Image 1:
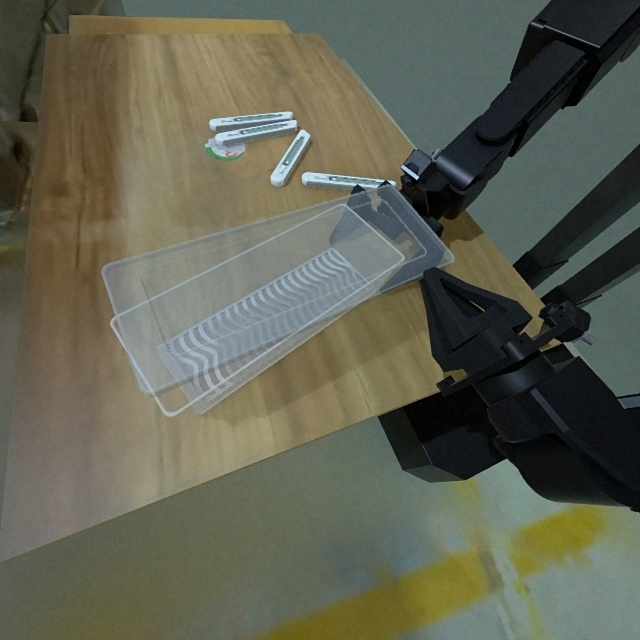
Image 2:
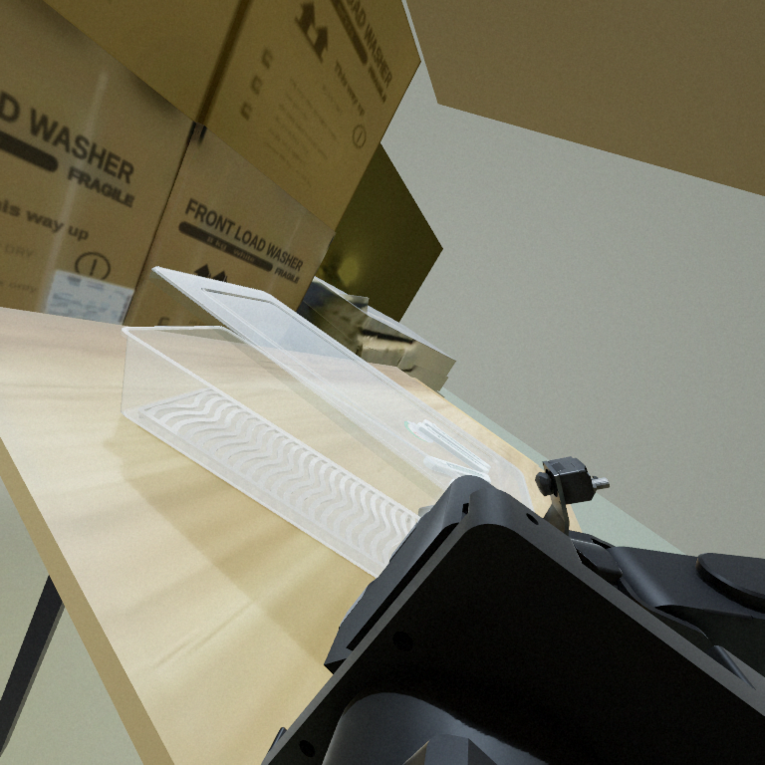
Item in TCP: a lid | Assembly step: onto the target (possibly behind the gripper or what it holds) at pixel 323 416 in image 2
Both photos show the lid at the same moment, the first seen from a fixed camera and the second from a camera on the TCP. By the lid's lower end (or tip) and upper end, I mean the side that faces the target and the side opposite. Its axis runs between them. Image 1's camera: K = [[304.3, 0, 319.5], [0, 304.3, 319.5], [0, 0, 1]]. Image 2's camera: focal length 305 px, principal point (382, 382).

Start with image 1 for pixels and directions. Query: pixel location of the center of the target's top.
(276, 284)
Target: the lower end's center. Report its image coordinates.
(298, 268)
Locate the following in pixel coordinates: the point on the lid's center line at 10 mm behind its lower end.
(299, 261)
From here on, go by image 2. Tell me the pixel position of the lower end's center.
(351, 389)
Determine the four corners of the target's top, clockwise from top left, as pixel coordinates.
(115, 325), (223, 325), (462, 476), (482, 558)
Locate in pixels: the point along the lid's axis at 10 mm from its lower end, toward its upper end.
(358, 378)
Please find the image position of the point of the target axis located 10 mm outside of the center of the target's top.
(329, 406)
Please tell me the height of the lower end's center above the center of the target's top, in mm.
38.2 mm
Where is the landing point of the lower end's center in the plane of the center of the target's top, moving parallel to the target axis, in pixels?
(327, 430)
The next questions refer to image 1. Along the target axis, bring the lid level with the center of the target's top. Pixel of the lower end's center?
(296, 292)
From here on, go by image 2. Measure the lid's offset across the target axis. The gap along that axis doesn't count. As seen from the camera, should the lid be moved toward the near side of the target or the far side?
far
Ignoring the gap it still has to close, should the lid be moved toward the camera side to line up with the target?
No
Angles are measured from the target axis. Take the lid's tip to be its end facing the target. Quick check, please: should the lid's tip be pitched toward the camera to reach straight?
Yes
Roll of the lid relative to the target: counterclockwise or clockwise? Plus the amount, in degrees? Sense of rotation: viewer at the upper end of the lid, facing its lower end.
Clockwise, 10 degrees
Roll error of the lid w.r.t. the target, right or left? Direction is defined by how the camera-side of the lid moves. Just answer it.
Left
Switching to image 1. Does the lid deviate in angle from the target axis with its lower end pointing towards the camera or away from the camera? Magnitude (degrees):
Away, 2 degrees
